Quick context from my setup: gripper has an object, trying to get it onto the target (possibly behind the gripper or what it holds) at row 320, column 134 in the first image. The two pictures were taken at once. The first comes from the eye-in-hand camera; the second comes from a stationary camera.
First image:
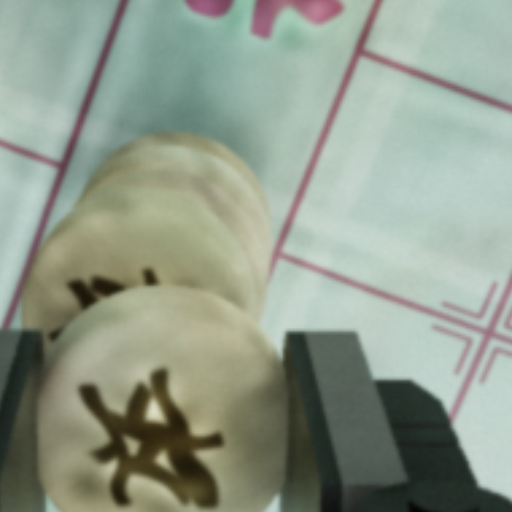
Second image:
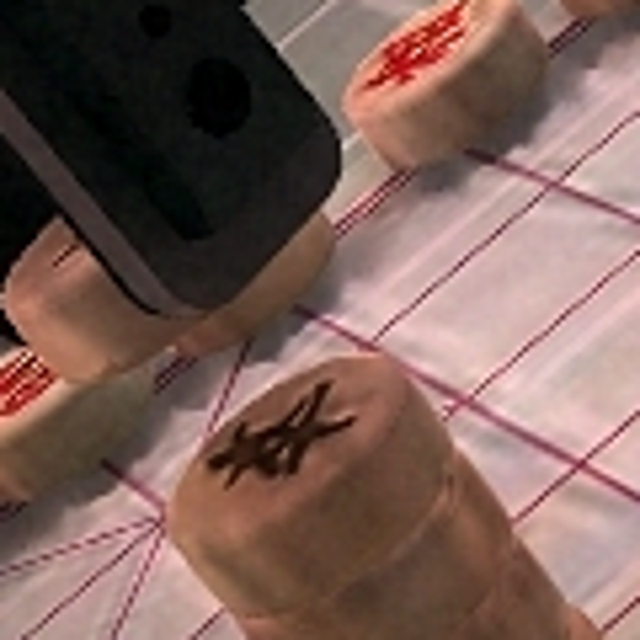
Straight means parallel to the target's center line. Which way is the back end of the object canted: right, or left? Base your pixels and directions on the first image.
It's canted right.
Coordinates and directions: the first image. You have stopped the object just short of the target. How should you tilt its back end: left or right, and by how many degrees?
Left, 5°
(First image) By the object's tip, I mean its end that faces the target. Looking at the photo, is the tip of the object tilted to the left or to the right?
To the left.
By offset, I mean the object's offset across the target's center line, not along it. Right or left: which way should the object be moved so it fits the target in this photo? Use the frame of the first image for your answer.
left
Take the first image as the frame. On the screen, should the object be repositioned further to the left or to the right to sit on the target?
It should be repositioned further to the left.
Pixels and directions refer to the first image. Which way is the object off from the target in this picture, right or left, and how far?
Right, 5.2 mm
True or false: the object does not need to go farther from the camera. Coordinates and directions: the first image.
True
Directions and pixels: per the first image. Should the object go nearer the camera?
Yes
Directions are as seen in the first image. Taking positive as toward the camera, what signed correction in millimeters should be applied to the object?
+2.0 mm
